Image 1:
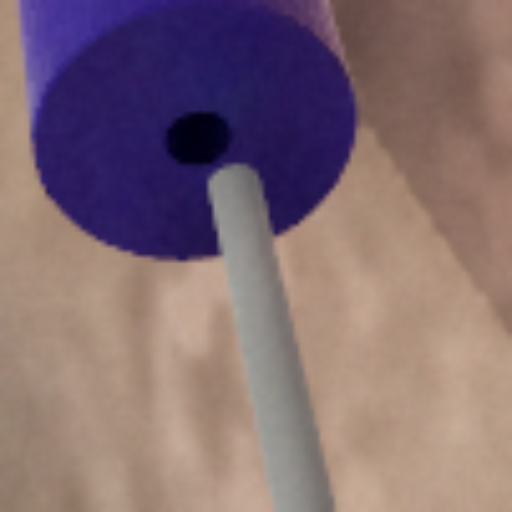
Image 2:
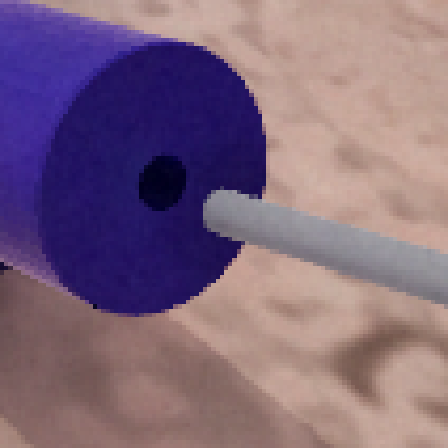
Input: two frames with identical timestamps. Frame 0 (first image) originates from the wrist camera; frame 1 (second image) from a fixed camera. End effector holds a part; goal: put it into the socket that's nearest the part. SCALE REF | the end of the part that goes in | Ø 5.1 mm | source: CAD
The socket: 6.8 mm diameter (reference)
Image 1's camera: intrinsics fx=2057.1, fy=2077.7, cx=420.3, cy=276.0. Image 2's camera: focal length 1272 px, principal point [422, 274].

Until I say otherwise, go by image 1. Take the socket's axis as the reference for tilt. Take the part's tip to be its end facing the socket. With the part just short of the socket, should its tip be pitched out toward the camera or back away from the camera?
Out toward the camera

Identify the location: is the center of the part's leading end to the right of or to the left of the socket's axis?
Right

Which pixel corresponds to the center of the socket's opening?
[198, 139]

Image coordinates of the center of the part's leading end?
[234, 185]

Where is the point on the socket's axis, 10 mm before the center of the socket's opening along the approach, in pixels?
[210, 202]

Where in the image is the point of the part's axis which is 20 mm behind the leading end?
[263, 316]

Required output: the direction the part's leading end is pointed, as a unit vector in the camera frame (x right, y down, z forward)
[-0.20, -0.63, 0.75]

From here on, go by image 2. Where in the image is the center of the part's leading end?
[220, 211]

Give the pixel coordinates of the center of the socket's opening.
[163, 183]

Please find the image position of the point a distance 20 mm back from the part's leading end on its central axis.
[345, 249]

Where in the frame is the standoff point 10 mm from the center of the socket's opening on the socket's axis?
[217, 203]

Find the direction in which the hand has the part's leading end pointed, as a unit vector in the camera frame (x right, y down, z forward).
[-0.76, -0.23, 0.60]

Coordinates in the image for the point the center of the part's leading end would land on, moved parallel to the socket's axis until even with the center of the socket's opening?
[176, 194]

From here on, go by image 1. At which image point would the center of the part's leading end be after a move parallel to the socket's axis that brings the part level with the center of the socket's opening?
[224, 134]

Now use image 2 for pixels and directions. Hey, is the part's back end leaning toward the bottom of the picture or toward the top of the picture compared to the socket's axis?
Up

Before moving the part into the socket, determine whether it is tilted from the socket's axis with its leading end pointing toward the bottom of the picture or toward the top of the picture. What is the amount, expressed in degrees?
3 deg down
